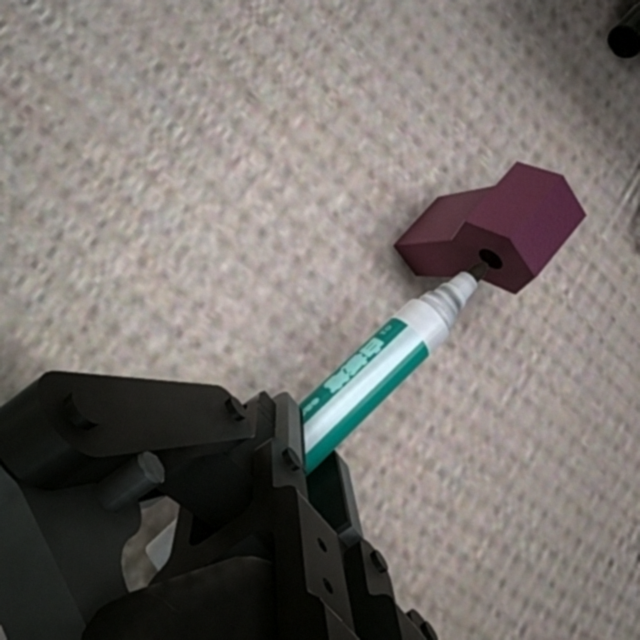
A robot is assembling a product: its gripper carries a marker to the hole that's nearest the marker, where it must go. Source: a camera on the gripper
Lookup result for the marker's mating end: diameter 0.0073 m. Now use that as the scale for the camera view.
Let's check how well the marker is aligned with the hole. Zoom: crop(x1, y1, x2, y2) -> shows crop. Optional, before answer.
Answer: crop(410, 230, 530, 350)
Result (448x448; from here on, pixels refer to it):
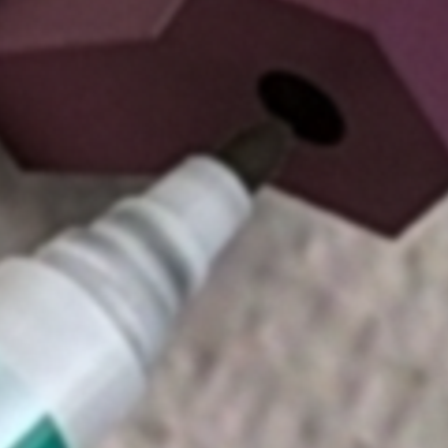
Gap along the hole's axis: 3 mm
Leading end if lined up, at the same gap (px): (282, 129)
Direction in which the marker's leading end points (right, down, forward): [0.72, -0.64, 0.27]
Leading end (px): (283, 126)
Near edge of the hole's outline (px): (318, 87)
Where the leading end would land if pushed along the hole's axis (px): (301, 104)
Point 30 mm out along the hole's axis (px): (87, 359)
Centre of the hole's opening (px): (300, 108)
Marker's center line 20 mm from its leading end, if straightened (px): (141, 292)

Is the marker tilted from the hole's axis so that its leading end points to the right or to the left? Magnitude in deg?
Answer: 5° right

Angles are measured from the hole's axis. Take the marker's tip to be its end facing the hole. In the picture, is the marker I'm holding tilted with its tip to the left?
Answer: No
